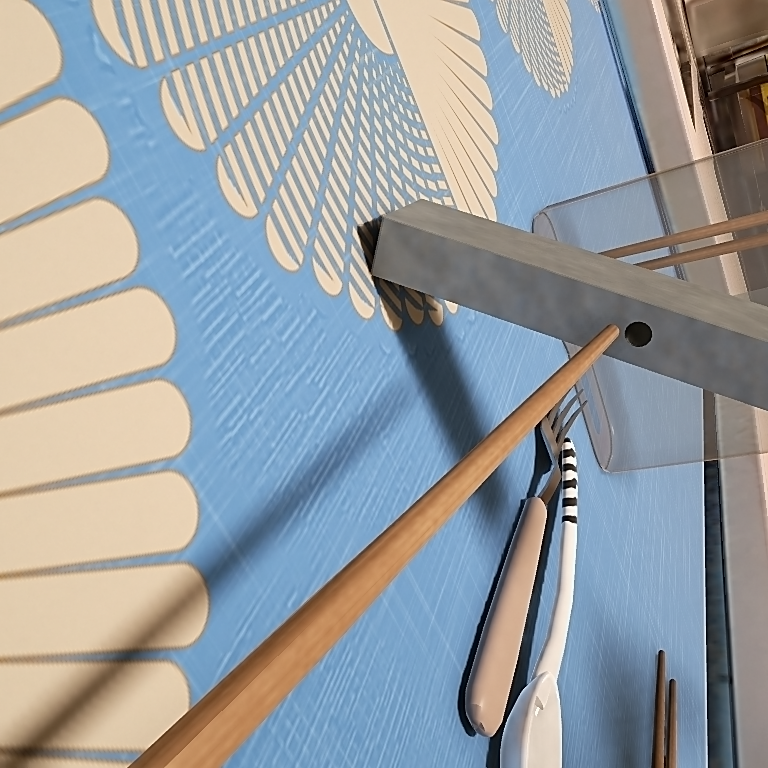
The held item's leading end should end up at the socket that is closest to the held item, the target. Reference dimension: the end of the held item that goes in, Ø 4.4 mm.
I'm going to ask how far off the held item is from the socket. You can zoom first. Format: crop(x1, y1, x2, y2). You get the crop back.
crop(570, 270, 690, 390)
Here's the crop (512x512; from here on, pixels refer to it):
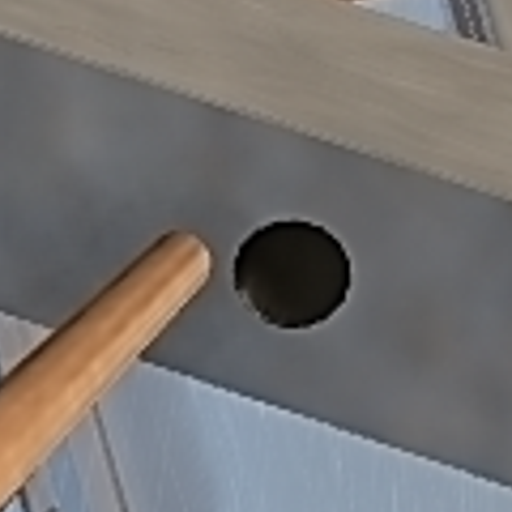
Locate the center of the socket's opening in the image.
[291, 274]
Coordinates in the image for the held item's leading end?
[184, 255]
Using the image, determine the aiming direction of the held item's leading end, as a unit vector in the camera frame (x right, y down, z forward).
[0.54, -0.38, 0.76]
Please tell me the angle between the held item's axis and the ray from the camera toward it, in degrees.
26.6
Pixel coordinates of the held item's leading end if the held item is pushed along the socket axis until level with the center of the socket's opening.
[194, 235]
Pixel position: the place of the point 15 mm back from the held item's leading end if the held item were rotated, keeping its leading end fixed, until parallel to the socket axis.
[148, 334]
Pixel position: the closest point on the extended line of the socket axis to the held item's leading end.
[283, 295]
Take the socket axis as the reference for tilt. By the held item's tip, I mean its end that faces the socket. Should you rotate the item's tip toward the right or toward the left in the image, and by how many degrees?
Toward the left, 9.3°
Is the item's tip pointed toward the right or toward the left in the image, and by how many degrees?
Toward the right, 9.3°
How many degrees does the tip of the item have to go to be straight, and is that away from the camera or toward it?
6.5°, away from the camera
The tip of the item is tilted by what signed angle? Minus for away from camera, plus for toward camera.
+6.5°
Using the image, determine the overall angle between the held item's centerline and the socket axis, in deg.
11.3
